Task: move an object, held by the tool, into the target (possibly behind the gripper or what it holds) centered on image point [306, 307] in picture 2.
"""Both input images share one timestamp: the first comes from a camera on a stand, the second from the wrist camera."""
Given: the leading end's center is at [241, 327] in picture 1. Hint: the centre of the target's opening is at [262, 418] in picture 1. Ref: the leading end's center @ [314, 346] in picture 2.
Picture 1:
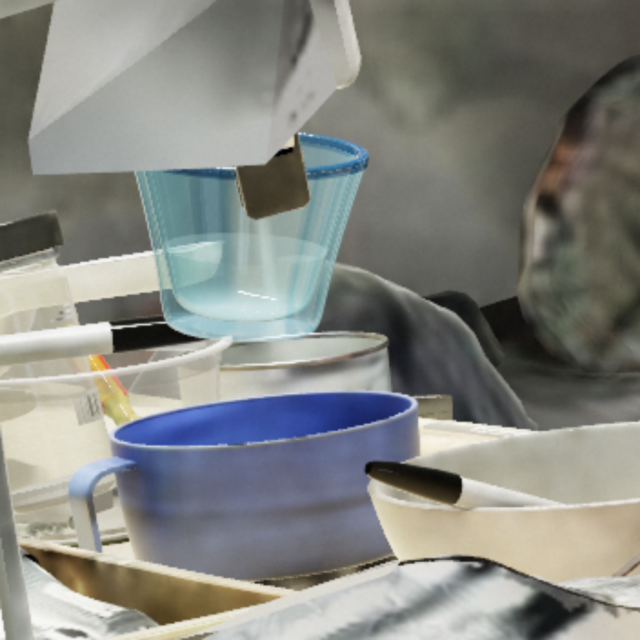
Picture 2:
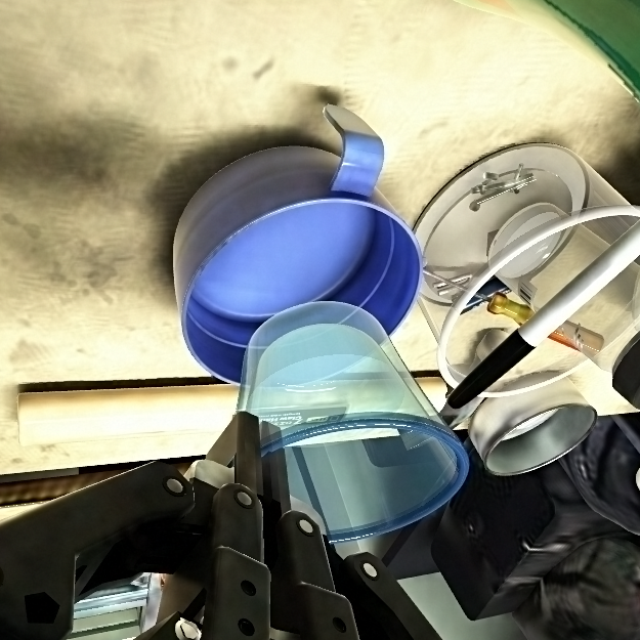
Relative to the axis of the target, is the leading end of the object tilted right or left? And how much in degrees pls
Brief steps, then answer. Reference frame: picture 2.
Leading end at [314, 346]
50 mm back along its center line: [337, 462]
If it were straight, that would be at [361, 454]
The difference has a component of 24.9 px left
At about 3.06 px/mm, that's 24.9 / 3.06 = 8.1 mm
Its back end leans asin(8.1 / 50) = 9° that way, so its leading end points right
Answer: right, 9°
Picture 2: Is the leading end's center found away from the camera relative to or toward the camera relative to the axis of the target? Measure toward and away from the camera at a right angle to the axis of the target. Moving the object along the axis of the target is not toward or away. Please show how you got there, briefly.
Picture 2: leading end at [314, 346], target at [306, 307]
Picture 1: leading end at [241, 327], target at [262, 418]
Let g be the gap along the axis, d the offset away from picture 2's camera, and s the offset to the right in picture 2
s ≈ -3.4 mm
In picture 2 it looks 14.5 mm out along the axis: 0.73 g + 0.68 d + 0.01 s = 14.5
In picture 1 it looks 31.2 mm out along the axis: 0.99 g + 0.13 d + 0.07 s = 31.2
Solving: g = 33.7 mm, d = -14.8 mm
Answer: toward
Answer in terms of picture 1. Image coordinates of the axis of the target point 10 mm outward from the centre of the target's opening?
[259, 389]
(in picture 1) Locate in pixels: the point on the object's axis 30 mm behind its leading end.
[244, 240]
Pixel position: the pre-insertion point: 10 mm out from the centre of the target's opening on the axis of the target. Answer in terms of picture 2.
[313, 323]
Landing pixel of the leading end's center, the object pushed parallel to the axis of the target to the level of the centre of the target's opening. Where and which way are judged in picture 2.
[288, 287]
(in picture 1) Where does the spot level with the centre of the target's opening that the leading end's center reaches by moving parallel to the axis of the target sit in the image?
[252, 425]
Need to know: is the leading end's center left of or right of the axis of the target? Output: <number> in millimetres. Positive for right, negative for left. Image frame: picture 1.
-3.9
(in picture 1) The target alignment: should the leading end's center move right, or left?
right
